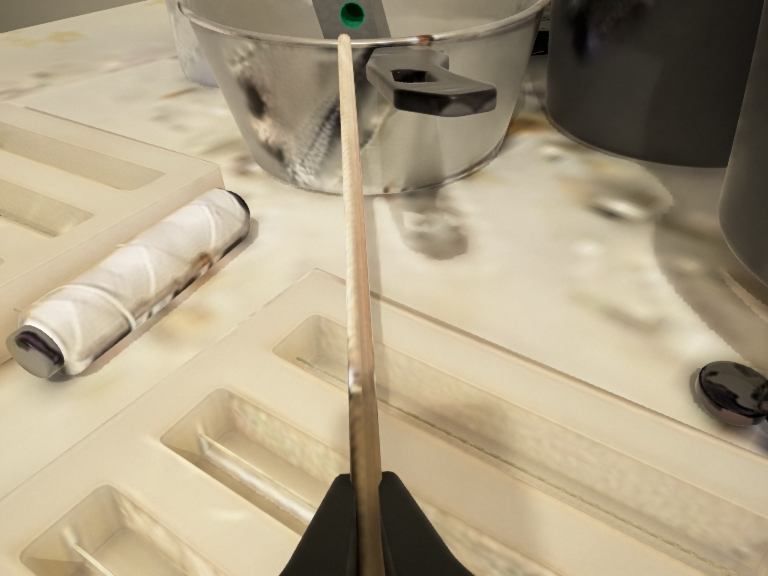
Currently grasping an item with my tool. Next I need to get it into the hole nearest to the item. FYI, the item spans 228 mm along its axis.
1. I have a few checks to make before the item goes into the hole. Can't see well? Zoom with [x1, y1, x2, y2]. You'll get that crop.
[300, 0, 400, 100]
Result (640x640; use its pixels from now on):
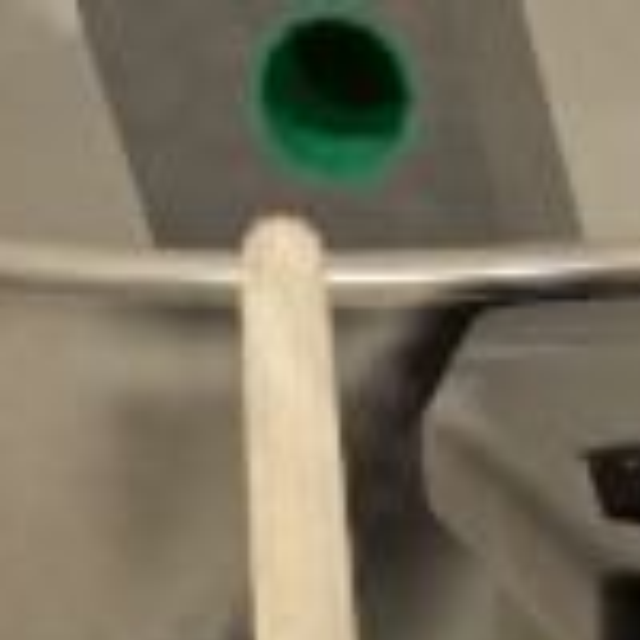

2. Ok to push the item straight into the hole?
No. Tilt the item's rear end 8 degrees to the left and 4 degrees toward the top of the picture, pivoting on its leading end. Move the item 3.5 mm to the left and 5.0 mm toward the bottom of the picture. Then guide it straight in.
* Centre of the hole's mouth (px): (333, 96)
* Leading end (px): (282, 254)
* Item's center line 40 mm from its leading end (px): (295, 522)
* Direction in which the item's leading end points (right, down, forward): [-0.06, -0.65, 0.75]
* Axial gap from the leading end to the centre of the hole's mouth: 58.2 mm
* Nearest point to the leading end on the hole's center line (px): (229, 336)
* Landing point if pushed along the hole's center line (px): (379, 25)
